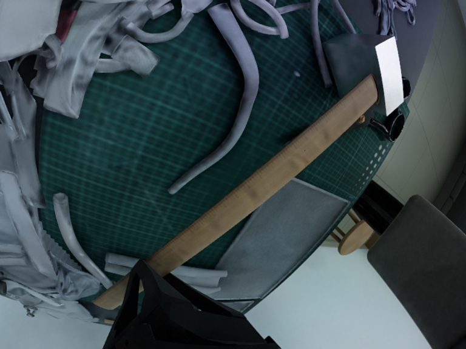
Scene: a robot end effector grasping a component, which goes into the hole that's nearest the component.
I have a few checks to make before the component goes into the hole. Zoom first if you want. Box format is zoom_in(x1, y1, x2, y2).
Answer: zoom_in(290, 50, 410, 170)
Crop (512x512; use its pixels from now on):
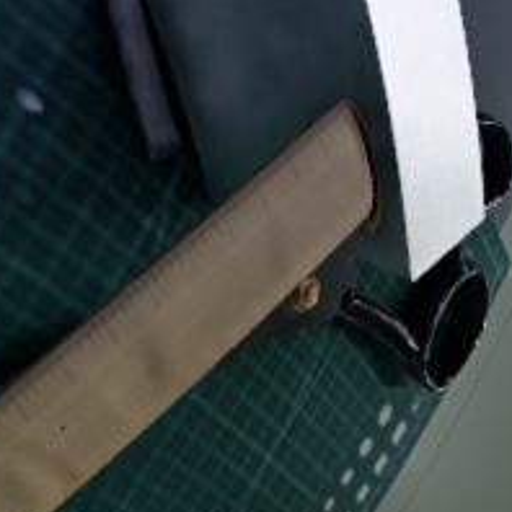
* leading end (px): (361, 158)
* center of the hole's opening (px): (368, 169)
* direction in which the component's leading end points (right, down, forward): [0.77, -0.64, -0.08]
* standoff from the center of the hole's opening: 10.1 mm
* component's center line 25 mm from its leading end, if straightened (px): (285, 213)
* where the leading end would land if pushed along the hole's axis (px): (388, 138)
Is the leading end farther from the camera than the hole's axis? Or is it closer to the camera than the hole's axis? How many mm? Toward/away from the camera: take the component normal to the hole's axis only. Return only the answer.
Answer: 11.1 mm closer
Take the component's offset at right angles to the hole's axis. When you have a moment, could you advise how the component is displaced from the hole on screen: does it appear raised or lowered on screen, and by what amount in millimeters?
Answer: Raised, 2.5 mm
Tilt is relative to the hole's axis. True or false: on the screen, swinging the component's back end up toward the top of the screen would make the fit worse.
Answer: False
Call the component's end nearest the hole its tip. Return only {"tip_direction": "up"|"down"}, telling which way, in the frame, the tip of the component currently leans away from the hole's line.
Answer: {"tip_direction": "up"}
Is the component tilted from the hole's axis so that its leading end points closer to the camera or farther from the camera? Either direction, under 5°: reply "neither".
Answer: neither
